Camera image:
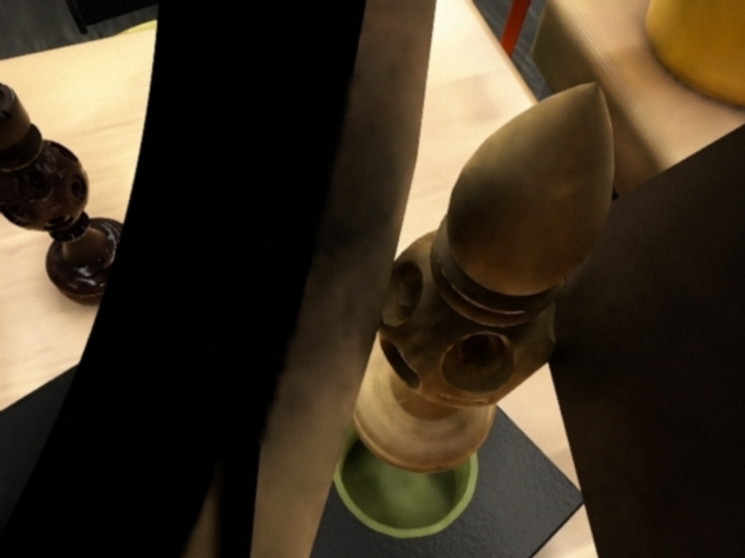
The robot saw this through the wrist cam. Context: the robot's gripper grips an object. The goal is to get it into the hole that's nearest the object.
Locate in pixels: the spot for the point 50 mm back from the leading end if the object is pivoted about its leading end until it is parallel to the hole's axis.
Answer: (447, 285)
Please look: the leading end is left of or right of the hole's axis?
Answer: right
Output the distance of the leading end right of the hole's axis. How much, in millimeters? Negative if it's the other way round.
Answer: +1.7
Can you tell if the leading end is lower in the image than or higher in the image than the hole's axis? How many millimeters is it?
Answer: higher, 6.1 mm
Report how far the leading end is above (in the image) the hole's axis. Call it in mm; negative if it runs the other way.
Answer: +6.1
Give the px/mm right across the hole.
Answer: 4.1
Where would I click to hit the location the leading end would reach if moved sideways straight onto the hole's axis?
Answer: (411, 428)
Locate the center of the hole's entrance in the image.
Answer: (404, 458)
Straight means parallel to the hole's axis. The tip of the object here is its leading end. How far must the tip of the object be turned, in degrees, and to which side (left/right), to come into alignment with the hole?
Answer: 4 degrees, right
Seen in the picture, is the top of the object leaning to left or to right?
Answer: right
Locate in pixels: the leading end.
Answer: (418, 399)
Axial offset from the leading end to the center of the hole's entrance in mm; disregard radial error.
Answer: Unclear when looking along the axis: roughly 24 to 41 mm. A look from the side would settle it.
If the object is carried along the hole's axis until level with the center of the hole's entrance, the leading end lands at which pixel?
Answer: (410, 433)
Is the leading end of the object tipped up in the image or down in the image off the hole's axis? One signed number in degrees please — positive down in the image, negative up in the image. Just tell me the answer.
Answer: -3
